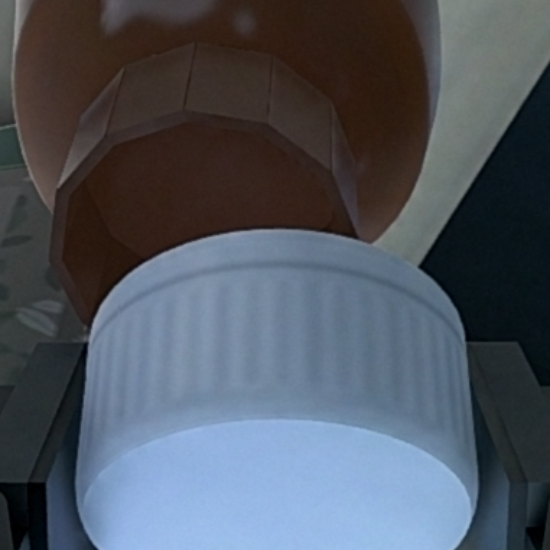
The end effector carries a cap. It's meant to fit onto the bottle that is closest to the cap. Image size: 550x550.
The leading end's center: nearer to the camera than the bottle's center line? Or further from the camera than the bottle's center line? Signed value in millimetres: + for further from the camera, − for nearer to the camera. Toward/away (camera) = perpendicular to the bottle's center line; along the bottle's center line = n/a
+5.8
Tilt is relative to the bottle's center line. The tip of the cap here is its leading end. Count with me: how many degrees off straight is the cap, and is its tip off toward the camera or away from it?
20 degrees, toward the camera.
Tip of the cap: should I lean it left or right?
Right.
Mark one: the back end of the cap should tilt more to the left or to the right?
left
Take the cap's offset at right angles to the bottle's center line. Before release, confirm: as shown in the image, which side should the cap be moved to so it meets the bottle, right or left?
Left
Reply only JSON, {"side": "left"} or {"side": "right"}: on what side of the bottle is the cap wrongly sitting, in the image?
{"side": "right"}
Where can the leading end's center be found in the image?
[277, 338]
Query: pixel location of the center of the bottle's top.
[202, 249]
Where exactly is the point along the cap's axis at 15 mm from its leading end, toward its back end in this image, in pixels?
[277, 466]
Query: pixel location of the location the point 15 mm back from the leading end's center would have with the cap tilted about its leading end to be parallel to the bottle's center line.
[273, 430]
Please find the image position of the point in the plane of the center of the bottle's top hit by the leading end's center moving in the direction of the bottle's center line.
[279, 301]
